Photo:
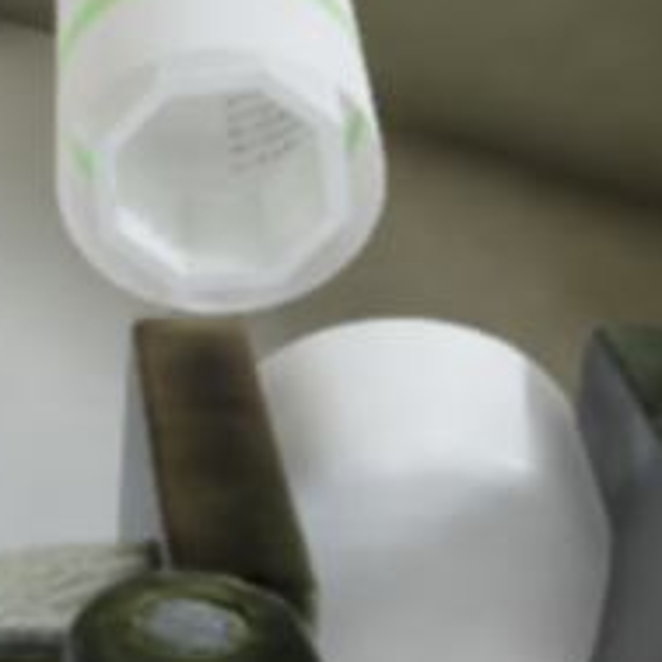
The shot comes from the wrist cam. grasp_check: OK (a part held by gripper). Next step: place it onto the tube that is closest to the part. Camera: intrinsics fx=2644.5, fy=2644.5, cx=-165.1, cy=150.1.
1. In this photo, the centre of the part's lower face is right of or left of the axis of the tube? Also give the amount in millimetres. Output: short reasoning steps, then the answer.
Leading end at (390, 469), tube at (220, 184)
Gap along the axis ≈ 26.7 mm
Pushed straight on, it lands at (345, 248)
Its miss has a component of 112.6 px right
Scale that way ≈ 13.8 px/mm
Offset = 112.6 / 13.8 = 8.2 mm
=> 8.2 mm right
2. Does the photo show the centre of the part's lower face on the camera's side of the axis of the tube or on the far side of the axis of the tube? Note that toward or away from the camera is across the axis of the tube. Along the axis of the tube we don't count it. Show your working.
Leading end at (390, 469), tube at (220, 184)
Gap along the axis ≈ 26.7 mm
Pushed straight on, it lands at (345, 248)
Its miss has a component of 82.5 px away from the camera
Scale that way ≈ 11.52 px/mm
Offset = 82.5 / 11.52 = 7.2 mm
=> Far side
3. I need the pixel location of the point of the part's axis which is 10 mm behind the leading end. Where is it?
(411, 565)
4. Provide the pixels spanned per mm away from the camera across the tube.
11.7
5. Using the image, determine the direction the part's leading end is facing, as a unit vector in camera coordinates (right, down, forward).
[0.05, -0.49, 0.87]
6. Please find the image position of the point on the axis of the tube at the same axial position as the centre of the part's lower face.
(249, 399)
